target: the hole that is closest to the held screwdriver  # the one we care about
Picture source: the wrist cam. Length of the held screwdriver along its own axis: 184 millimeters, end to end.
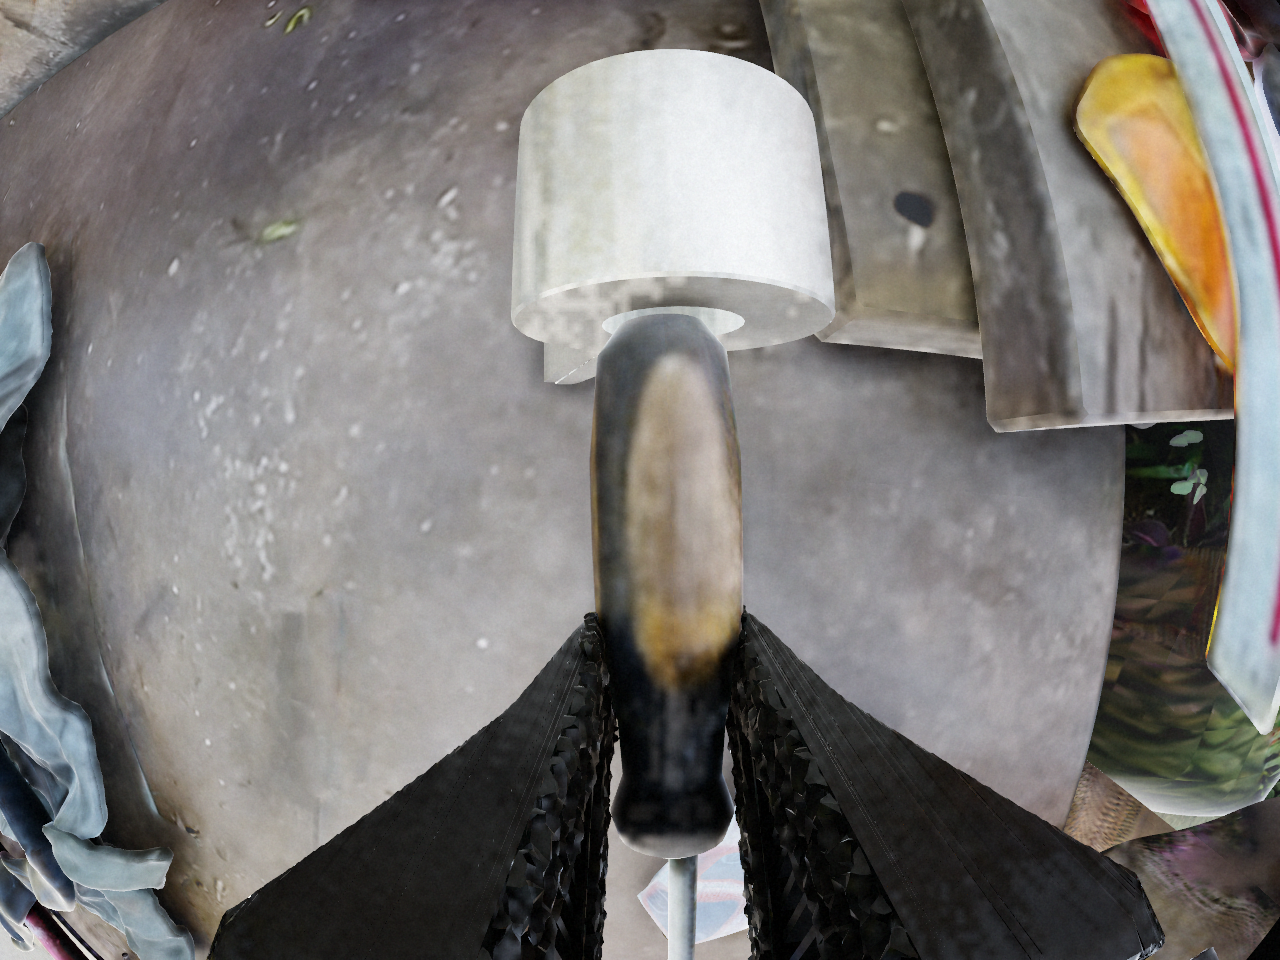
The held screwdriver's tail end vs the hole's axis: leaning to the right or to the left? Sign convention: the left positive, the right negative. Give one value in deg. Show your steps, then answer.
Leading end at [661, 323]
50 mm back along its center line: [668, 631]
If it were straight, that would be at [665, 623]
The difference has a component of 3.5 px to the right
At about 6.14 px/mm, that's 3.5 / 6.14 = 0.6 mm
Its tail end leans asin(0.6 / 50) = 1° that way, so its leading end points to the left
Final answer: -1
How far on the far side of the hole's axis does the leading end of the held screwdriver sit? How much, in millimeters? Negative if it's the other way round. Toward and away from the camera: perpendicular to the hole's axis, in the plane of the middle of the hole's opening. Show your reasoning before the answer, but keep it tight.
Leading end at [661, 323], hole at [673, 325]
Gap along the axis ≈ 2.1 mm
Pushed straight in, it lands at [661, 310]
Its miss has a component of 14.4 px nearer to the camera
Scale that way ≈ 1.38 px/mm
Offset = 14.4 / 1.38 = 10.4 mm
Final answer: -10.4
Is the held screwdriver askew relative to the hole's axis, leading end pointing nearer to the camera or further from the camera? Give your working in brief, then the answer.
If it were straight, the held screwdriver would be seen about 76° from end-on
It's seen about 70° from end-on
Its tail end leans 76 - 70 = 6° nearer to the camera, so its leading end points further from the camera
Final answer: Further
